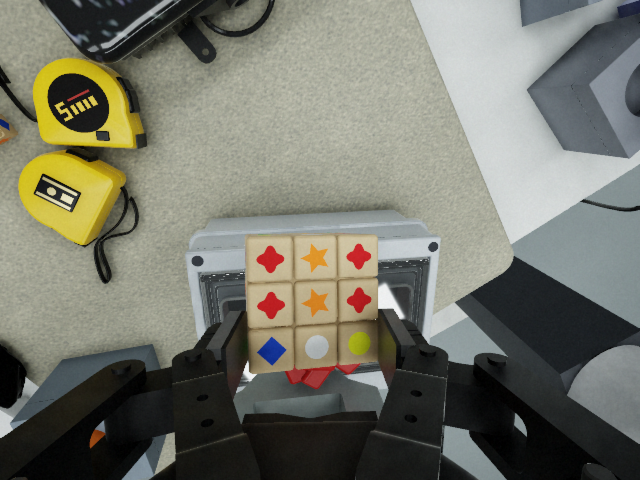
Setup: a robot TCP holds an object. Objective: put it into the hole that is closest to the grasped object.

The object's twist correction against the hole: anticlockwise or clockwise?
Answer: The twist correction is clockwise.

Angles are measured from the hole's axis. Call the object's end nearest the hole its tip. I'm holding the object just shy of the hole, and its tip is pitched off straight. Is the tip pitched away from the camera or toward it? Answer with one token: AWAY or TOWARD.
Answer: TOWARD

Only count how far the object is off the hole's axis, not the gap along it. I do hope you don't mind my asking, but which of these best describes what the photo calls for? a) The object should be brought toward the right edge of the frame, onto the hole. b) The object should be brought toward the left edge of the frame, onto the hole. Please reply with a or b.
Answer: b

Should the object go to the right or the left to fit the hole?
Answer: It should go to the left.

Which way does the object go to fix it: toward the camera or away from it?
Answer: Away from the camera, 6 mm.

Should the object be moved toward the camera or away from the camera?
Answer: away from the camera

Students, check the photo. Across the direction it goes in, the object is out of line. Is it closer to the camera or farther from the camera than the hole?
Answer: Closer
